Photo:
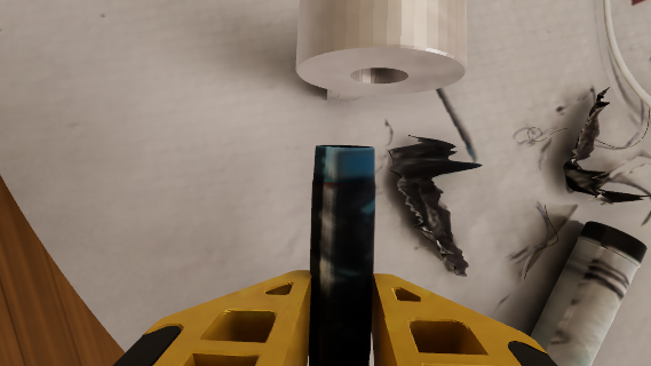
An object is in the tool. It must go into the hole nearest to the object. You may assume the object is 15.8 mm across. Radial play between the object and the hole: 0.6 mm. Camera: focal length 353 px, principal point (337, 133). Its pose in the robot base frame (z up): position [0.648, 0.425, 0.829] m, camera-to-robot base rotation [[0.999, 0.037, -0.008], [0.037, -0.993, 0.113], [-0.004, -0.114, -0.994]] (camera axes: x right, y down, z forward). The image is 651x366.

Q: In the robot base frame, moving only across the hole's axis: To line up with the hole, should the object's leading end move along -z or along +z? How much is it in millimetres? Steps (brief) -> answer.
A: Move right ≈ 8.5 mm, along [1.00, 0.00, 0.06]
Move farther from the camera ≈ 14.9 mm, along [0.06, 0.00, -1.00]
z: 8.5 × 0.06 + 14.9 × -1.0 = -14.4 mm
So: -z, 14.4 mm
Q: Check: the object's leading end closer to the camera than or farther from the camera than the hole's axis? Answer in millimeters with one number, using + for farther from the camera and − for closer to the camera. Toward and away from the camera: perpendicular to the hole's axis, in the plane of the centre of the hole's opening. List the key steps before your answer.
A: Leading end at (345, 146), hole at (378, 76)
Gap along the axis ≈ 22.2 mm
Pushed straight in, it lands at (348, 59)
Its miss has a component of 16.2 px closer to the camera
Scale that way ≈ 1.09 px/mm
Offset = 16.2 / 1.09 = 14.9 mm
So: -14.9
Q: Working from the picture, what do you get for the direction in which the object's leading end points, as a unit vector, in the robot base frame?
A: [-0.01, 0.99, 0.12]
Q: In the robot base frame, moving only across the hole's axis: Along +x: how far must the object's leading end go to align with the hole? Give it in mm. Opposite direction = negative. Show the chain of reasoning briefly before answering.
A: Move right ≈ 8.5 mm, along [1.00, 0.00, 0.06]
Move farther from the camera ≈ 14.9 mm, along [0.06, 0.00, -1.00]
x: 8.5 × 1.0 + 14.9 × 0.06 = 9.4 mm
So: 9.4
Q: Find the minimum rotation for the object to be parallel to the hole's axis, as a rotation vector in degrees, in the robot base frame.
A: [-7, 0, 0]
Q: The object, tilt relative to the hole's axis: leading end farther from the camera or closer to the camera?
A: closer
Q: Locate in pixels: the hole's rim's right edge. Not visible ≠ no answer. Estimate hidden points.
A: (408, 76)
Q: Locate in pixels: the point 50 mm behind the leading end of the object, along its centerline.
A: (339, 346)
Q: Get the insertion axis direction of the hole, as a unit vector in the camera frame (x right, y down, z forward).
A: [0.04, -0.99, 0.11]
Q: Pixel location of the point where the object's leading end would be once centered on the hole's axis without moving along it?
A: (377, 151)
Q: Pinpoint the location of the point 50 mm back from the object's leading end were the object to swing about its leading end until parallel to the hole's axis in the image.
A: (337, 361)
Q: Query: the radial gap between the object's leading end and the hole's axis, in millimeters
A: 17.2 mm
